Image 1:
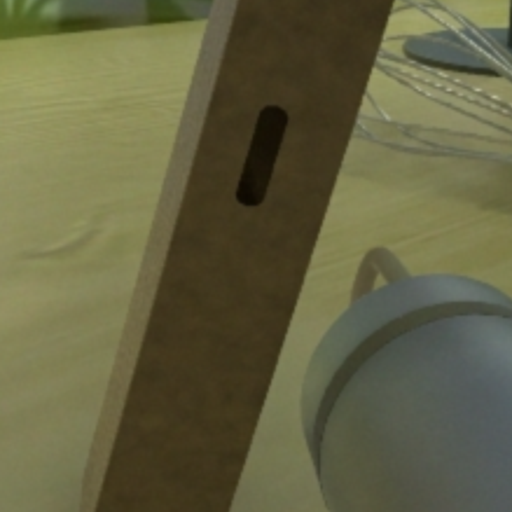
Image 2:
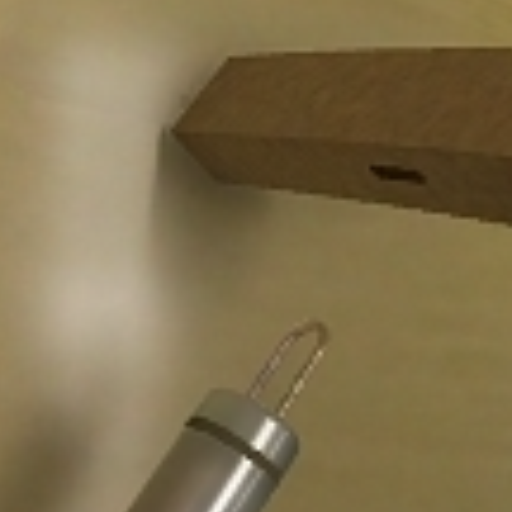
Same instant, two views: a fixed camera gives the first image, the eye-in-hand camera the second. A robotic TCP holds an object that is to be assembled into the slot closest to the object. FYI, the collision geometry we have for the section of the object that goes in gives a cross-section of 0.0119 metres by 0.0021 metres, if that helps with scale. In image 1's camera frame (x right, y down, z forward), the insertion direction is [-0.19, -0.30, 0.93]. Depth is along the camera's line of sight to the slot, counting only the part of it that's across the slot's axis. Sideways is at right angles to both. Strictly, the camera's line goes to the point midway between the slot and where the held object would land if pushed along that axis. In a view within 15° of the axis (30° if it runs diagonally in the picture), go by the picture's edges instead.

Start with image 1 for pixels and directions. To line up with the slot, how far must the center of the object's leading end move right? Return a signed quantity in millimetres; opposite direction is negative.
-3.2
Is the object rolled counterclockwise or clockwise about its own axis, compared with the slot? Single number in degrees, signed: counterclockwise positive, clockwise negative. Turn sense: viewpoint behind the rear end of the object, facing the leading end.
6
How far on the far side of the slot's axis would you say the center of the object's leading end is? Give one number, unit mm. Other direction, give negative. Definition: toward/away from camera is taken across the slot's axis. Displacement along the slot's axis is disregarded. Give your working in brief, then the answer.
Image 1: leading end at x=359, y=287, slot at x=261, y=156
Image 2: leading end at x=319, y=321, slot at x=396, y=174
Let g be the gap along the axis, d the offset away from image 1's camera, and s the offset to the right in image 1
s ≈ 3.2 mm
In image 1 it looks 15.5 mm out along the axis: 0.32 g + 0.95 d - 0.04 s = 15.5
In image 2 it looks 29.4 mm out along the axis: 0.89 g + 0.45 d - 0.01 s = 29.4
Solving: g = 29.8 mm, d = 6.4 mm
Answer: 6.4
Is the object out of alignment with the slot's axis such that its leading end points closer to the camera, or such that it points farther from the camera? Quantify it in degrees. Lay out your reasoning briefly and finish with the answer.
If it were straight, the object would be seen about 29° from end-on
It's seen about 25° from end-on
Its rear end leans 29 - 25 = 4° closer to the camera, so its leading end points farther from the camera
Answer: farther, 4°
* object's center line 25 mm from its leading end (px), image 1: x=438, y=414
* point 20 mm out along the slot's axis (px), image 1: x=286, y=212
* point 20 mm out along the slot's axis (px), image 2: x=339, y=258
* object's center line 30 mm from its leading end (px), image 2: x=228, y=459
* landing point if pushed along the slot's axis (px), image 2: x=403, y=197
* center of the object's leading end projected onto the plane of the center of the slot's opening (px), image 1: x=306, y=189
